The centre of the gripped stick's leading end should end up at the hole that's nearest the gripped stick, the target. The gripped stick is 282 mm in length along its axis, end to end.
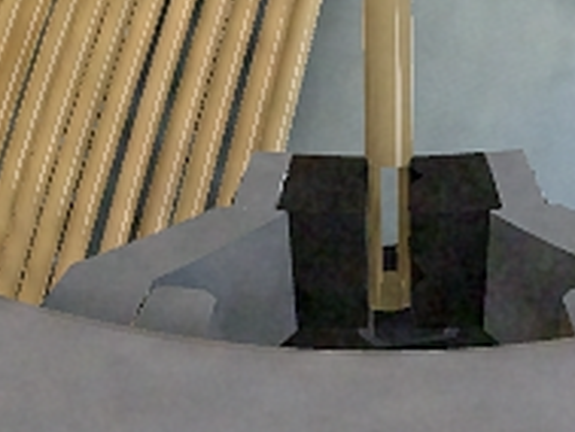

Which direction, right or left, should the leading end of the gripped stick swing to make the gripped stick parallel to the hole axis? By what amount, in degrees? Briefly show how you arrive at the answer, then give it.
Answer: Leading end at (390, 304)
30 mm back along its center line: (388, 101)
If it were straight, that would be at (388, 140)
The difference has a component of 1.3 px left
At about 8.7 px/mm, that's 1.3 / 8.7 = 0.1 mm
Its tail end leans asin(0.1 / 30) = 0° that way
So: 0°
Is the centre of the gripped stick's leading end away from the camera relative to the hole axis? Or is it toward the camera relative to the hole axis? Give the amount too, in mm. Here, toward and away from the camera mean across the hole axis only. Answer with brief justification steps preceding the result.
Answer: Leading end at (390, 304), hole at (408, 312)
Gap along the axis ≈ 2.4 mm
Pushed straight in, it lands at (390, 314)
Its miss has a component of 2.4 px toward the camera
Scale that way ≈ 5.33 px/mm
Offset = 2.4 / 5.33 = 0.5 mm
So: toward, 0.5 mm
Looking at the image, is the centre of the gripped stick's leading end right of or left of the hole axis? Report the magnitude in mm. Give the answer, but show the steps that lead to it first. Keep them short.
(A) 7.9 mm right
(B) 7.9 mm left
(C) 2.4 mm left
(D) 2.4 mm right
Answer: Leading end at (390, 304), hole at (408, 312)
Gap along the axis ≈ 2.4 mm
Pushed straight in, it lands at (390, 314)
Its miss has a component of 18.1 px left
Scale that way ≈ 7.66 px/mm
Offset = 18.1 / 7.66 = 2.4 mm
So: C
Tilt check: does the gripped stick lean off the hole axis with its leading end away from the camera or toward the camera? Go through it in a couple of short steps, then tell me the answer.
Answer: If it were straight, the gripped stick would be seen about 38° from end-on
It's seen about 60° from end-on
Its tail end leans 60 - 38 = 22° away from the camera, so its leading end points toward the camera
So: toward
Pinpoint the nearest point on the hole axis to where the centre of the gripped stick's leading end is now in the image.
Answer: (408, 302)
